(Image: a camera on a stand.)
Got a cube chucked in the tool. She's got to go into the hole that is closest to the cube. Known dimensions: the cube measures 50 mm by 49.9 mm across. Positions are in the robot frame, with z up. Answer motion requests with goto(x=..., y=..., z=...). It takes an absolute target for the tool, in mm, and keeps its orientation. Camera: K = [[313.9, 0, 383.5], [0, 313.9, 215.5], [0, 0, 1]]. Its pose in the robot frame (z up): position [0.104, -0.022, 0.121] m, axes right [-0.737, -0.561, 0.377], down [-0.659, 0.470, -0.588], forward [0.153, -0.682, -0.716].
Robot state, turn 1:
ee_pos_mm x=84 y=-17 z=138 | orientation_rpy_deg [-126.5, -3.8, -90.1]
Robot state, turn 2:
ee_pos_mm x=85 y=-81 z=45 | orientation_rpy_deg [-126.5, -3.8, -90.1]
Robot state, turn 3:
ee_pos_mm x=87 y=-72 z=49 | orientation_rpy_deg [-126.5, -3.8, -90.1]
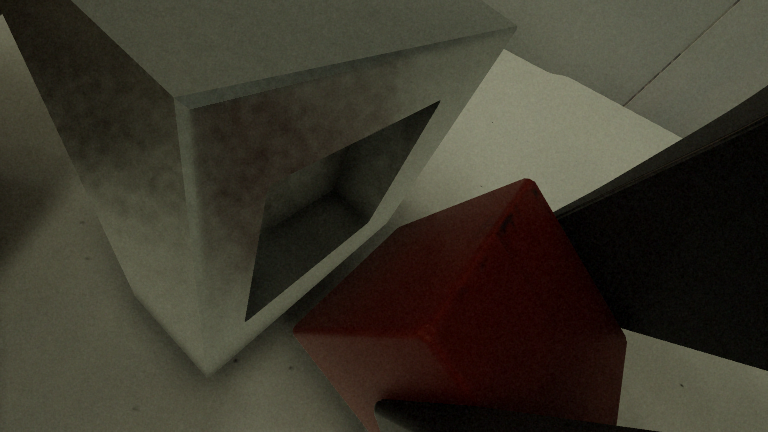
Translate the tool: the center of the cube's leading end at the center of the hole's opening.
goto(x=105, y=-68, z=50)

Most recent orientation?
[-126.5, -3.8, -90.1]

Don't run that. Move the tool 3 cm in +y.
goto(x=87, y=-42, z=49)
